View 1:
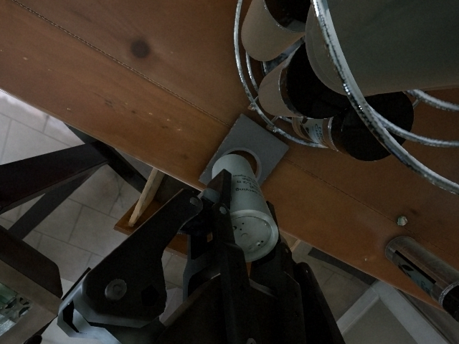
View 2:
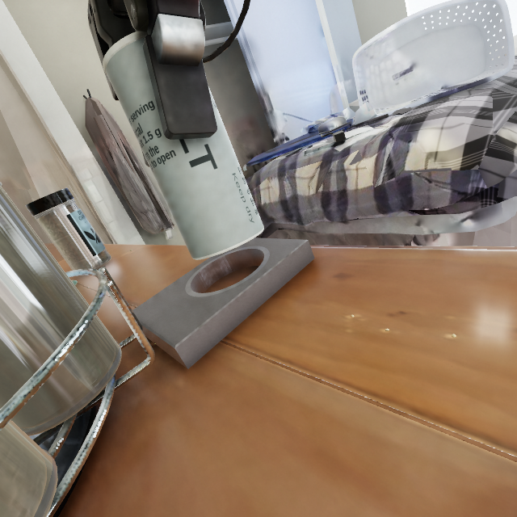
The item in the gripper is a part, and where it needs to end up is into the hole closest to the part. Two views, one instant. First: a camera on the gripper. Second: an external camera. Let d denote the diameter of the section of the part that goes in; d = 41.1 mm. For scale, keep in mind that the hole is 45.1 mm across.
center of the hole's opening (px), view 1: (239, 169)
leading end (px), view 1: (231, 171)
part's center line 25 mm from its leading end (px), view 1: (234, 183)
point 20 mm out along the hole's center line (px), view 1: (240, 175)
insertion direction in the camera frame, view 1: [-0.04, -0.30, 0.95]
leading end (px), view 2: (228, 243)
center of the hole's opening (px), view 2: (227, 269)
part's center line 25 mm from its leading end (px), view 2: (209, 199)
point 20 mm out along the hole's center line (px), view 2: (211, 238)
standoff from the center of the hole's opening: 15.1 mm
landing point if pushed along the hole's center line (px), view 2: (240, 267)
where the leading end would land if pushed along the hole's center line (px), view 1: (231, 167)
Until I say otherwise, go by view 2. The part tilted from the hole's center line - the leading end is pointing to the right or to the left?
left
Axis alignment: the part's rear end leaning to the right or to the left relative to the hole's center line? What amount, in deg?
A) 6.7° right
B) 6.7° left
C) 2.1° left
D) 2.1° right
D
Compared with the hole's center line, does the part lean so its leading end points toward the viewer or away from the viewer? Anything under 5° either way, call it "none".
toward
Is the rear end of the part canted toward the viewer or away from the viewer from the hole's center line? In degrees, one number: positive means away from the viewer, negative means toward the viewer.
8.7
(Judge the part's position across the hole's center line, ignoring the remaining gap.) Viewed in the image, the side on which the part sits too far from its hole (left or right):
Right
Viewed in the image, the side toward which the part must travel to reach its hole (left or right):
Left
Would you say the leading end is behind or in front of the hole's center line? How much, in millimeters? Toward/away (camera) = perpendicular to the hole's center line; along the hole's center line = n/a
6.6 mm in front
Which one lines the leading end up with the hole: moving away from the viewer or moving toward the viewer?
away
